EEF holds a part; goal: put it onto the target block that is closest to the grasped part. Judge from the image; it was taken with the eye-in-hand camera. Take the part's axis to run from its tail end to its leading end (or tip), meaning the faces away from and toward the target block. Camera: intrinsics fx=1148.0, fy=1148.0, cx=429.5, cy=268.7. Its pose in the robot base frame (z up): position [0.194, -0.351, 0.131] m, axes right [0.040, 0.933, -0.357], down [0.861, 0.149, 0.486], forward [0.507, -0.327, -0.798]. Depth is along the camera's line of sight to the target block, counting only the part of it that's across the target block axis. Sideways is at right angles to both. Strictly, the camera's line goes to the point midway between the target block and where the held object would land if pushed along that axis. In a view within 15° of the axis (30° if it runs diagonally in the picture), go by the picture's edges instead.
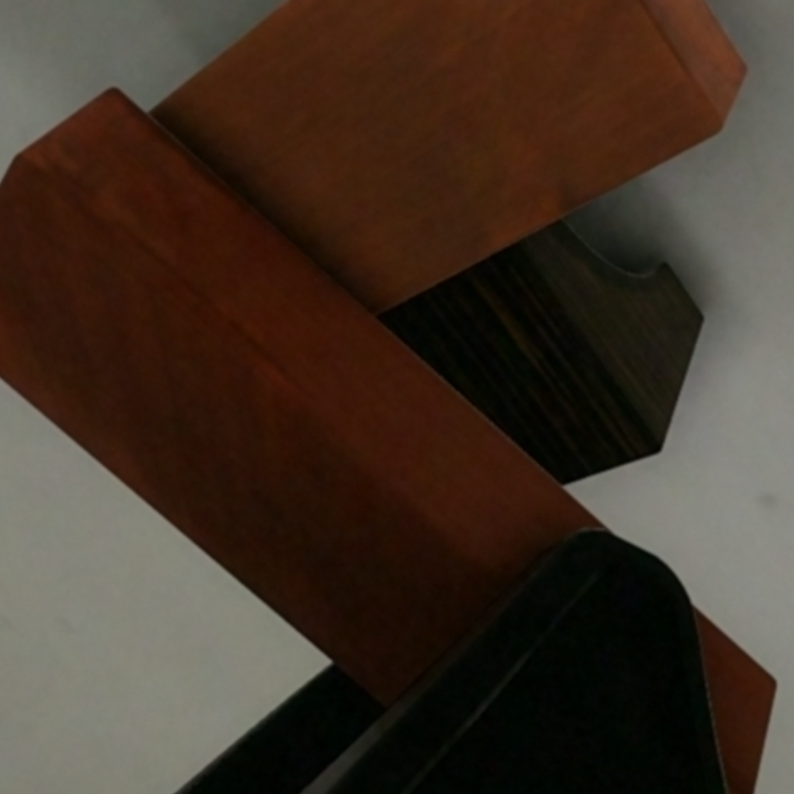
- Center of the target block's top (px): (478, 382)
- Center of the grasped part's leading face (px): (384, 450)
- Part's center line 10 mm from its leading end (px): (341, 518)
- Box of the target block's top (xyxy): [302, 211, 667, 525]
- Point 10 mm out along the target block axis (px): (448, 434)
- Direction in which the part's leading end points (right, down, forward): [0.40, -0.55, 0.73]
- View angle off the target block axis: 40 degrees
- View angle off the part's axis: 51 degrees
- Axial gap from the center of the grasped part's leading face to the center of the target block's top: 15.4 mm
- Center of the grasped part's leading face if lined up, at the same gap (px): (430, 465)
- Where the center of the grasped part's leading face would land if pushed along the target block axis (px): (436, 369)
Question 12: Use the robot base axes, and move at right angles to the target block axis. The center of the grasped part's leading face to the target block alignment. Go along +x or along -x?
+x
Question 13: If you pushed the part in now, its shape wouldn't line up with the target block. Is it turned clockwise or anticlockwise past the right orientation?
It's turned anticlockwise past it.
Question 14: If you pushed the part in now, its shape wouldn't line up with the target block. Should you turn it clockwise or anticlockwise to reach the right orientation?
Turn it clockwise.
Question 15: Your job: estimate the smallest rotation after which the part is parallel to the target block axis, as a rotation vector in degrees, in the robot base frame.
[-3, -5, 0]
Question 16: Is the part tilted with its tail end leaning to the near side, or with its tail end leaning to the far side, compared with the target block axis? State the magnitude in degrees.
Far side, 6 degrees
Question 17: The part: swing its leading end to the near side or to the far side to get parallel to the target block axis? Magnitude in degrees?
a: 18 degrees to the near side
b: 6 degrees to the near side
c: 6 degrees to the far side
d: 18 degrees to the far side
c
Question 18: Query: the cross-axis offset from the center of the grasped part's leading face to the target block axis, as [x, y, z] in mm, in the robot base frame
[0.7, 5.1, 0.0]
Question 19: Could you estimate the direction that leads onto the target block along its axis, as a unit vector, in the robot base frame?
[0.00, 0.00, -1.00]
